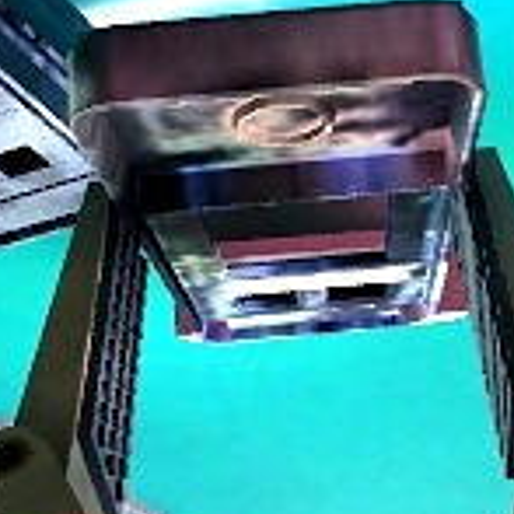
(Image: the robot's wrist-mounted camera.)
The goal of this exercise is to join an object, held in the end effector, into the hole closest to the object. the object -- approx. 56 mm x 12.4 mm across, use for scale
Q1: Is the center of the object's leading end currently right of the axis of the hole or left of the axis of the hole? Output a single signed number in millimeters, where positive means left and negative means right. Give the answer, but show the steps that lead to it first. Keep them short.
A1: Leading end at (316, 311), hole at (323, 275)
Gap along the axis ≈ 23.2 mm
Pushed straight in, it lands at (315, 316)
Its miss has a component of 8.1 px left
Scale that way ≈ 3.79 px/mm
Offset = 8.1 / 3.79 = 2.1 mm
So: 2.1

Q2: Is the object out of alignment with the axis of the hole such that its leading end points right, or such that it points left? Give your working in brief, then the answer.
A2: Leading end at (316, 311)
50 mm back along its center line: (305, 245)
If it were straight, that would be at (318, 297)
The difference has a component of 13.4 px left
At about 5.05 px/mm, that's 13.4 / 5.05 = 2.7 mm
Its tail end leans asin(2.7 / 50) = 3° that way, so its leading end points right
So: right

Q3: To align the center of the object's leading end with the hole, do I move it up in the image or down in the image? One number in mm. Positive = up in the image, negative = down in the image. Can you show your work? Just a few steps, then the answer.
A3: Leading end at (316, 311), hole at (323, 275)
Gap along the axis ≈ 23.2 mm
Pushed straight in, it lands at (315, 316)
Its miss has a component of 40.3 px down in the image
Scale that way ≈ 3.77 px/mm
Offset = 40.3 / 3.77 = 10.7 mm
So: 10.7

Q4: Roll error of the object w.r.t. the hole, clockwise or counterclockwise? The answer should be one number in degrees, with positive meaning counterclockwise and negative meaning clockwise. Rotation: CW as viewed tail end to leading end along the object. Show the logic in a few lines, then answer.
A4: Across its leading end, its midline runs from (214, 321) to (417, 301)
Matched to the hole, that would run from (214, 320) to (417, 302)
So it's rolled about 0°
So: 0

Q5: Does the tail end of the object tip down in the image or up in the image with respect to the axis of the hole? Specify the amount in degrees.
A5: up, 12°

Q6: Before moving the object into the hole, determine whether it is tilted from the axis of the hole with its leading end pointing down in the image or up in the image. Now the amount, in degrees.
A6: down, 12°

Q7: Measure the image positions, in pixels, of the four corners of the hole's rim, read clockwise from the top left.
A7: (213, 259), (427, 242), (432, 292), (217, 309)

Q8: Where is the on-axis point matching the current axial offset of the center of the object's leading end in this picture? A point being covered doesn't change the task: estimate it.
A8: (325, 267)

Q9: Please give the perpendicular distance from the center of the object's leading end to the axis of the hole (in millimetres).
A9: 10.9 mm
